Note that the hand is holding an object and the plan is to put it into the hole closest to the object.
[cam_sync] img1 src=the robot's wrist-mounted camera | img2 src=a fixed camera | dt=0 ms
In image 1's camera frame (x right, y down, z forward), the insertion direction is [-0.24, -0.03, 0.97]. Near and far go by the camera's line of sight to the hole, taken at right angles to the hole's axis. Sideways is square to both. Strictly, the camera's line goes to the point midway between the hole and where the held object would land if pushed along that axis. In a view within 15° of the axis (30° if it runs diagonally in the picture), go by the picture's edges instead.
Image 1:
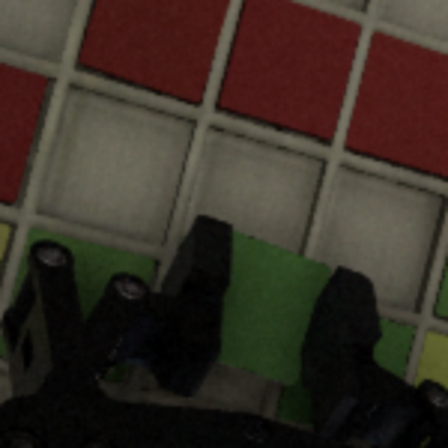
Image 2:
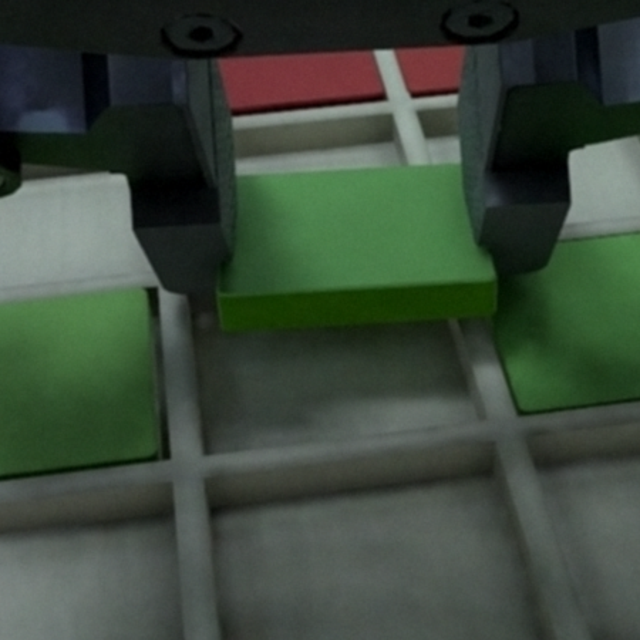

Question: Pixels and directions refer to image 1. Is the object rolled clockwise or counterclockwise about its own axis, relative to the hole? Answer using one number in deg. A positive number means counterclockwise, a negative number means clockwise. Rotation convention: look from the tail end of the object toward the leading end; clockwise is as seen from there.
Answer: -5
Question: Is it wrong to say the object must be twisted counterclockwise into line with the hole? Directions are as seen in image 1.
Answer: No
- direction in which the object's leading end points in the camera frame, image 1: [-0.28, 0.09, 0.96]
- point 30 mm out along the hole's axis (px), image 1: [255, 366]
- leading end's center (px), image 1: [252, 306]
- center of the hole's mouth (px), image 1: [218, 341]
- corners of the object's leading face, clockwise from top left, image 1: [214, 225], [326, 268], [289, 385], [173, 346]
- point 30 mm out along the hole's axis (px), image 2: [301, 38]
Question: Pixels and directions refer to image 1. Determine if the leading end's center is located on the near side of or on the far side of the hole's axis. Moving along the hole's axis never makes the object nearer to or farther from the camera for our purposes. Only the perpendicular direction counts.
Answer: far side
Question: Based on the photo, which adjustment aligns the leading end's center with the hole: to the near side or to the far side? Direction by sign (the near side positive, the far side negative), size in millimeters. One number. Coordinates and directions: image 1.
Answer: +2
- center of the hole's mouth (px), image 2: [327, 348]
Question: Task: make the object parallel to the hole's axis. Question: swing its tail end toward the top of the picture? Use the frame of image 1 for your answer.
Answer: no
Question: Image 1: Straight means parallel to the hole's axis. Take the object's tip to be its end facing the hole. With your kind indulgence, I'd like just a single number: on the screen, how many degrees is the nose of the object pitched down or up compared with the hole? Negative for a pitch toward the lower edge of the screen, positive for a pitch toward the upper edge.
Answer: -7°
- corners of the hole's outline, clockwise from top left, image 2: [183, 283], [438, 253], [489, 420], [199, 457]
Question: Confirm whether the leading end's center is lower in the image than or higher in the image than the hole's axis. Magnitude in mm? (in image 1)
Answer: higher, 10 mm
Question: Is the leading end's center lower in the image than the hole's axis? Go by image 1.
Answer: no
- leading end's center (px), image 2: [354, 259]
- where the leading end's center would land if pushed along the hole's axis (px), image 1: [247, 304]
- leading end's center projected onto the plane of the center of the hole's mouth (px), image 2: [356, 288]
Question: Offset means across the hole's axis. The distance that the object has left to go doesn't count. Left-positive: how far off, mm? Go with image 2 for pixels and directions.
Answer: -3 mm
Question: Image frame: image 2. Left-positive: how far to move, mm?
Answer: 3 mm
